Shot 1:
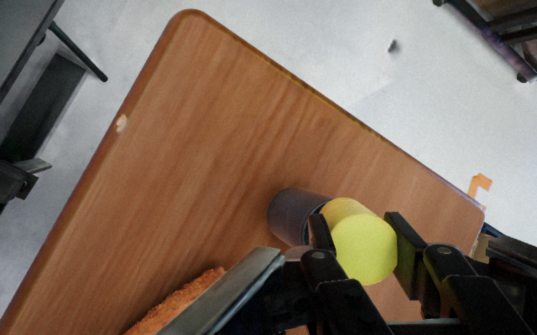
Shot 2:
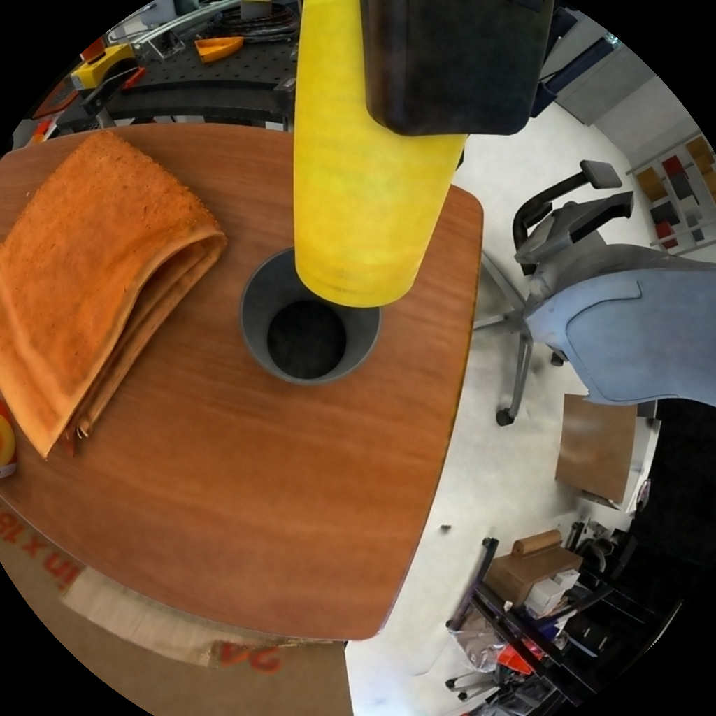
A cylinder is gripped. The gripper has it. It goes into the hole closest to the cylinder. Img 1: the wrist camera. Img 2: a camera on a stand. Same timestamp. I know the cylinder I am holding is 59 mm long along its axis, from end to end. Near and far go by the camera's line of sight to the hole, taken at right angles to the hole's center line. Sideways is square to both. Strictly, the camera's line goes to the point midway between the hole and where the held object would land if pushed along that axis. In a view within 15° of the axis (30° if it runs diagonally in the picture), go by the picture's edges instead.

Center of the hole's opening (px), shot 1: [333, 233]
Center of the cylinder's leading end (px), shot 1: [343, 223]
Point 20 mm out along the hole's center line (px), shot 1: [352, 242]
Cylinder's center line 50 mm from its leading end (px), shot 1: [359, 244]
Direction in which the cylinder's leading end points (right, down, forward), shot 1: [0.07, -0.03, 1.00]
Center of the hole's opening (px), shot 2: [311, 310]
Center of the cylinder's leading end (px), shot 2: [356, 262]
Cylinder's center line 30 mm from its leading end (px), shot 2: [376, 145]
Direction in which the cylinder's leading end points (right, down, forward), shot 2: [-0.13, 0.50, 0.86]
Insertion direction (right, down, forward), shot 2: [-0.20, 0.07, 0.98]
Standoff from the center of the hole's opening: 19 mm
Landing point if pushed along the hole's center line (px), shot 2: [344, 286]
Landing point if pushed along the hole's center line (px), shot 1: [326, 216]
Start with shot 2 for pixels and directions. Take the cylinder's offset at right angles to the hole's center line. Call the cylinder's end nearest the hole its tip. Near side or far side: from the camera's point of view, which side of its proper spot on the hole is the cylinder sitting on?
Far side
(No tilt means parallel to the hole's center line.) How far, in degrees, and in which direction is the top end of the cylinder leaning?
10° to the left
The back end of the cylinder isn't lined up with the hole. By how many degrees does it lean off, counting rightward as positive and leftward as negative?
-10°
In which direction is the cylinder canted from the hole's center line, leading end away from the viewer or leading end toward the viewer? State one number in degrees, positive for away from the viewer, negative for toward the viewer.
-24
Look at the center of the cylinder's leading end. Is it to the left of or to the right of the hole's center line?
Right
